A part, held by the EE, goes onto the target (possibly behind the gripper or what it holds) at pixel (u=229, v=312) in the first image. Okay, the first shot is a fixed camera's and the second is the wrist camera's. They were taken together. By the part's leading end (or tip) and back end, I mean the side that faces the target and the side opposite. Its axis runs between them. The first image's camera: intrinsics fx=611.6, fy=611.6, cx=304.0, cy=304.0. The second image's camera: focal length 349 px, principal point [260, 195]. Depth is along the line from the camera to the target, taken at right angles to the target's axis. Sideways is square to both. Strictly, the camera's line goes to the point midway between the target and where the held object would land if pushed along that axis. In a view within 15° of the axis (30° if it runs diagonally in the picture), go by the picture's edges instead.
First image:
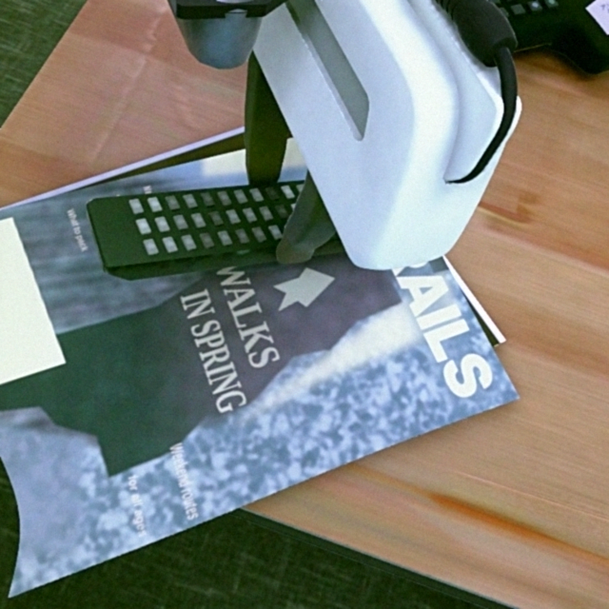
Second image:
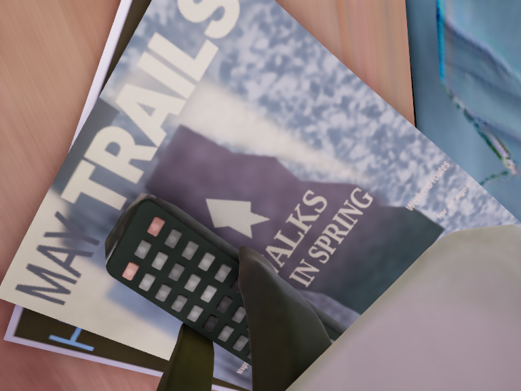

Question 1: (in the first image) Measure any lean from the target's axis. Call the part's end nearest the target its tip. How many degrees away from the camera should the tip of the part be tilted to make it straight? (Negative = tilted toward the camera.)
10°
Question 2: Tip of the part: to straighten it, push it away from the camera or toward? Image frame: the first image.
Away
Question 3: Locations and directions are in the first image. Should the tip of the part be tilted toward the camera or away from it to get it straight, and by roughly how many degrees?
Away from the camera, 10°
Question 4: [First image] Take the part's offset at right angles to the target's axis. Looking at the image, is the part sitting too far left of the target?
No
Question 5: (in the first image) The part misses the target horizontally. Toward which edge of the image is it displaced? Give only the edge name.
right
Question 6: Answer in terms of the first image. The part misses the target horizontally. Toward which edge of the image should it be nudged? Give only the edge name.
left
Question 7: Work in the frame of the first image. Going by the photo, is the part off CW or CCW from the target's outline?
It's off 2° CW.
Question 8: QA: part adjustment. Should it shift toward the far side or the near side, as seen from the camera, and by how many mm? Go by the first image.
Near side, 35.4 mm
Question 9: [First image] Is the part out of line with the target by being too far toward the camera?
No
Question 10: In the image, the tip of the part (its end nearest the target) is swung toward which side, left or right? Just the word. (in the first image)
left
